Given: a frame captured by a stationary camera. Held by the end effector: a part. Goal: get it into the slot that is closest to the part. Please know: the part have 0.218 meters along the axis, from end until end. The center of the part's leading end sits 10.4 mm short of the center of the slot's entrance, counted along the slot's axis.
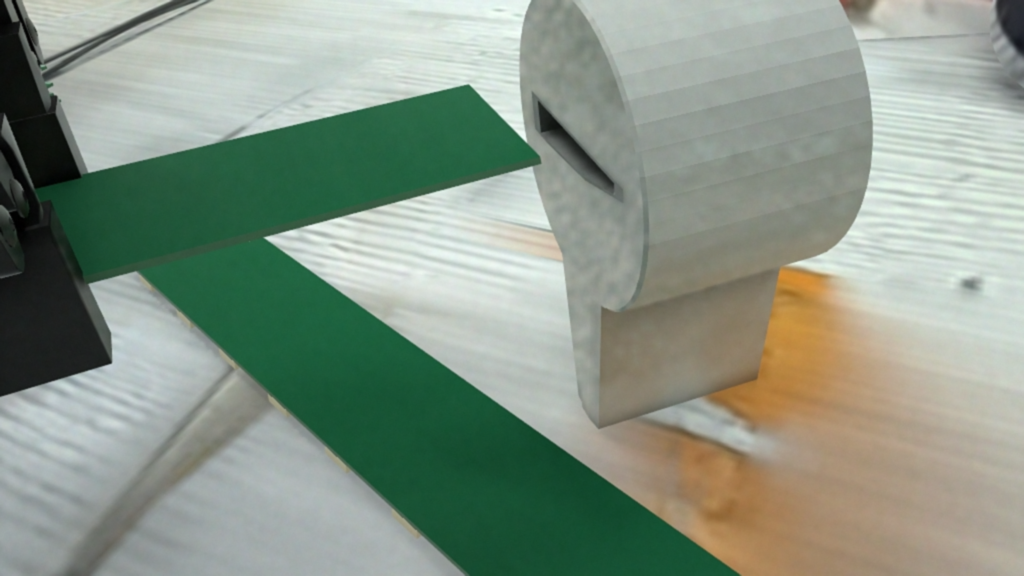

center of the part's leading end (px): (503, 126)
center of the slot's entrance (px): (573, 154)
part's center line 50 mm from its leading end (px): (186, 205)
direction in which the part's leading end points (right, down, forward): [0.92, -0.28, 0.26]
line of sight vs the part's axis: 73°
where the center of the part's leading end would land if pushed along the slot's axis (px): (563, 112)
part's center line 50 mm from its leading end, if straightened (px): (186, 198)
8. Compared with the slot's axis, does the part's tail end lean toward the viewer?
yes
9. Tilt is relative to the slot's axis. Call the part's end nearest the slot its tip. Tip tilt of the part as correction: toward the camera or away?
As correction, the tip should be tilted 3° toward the camera.
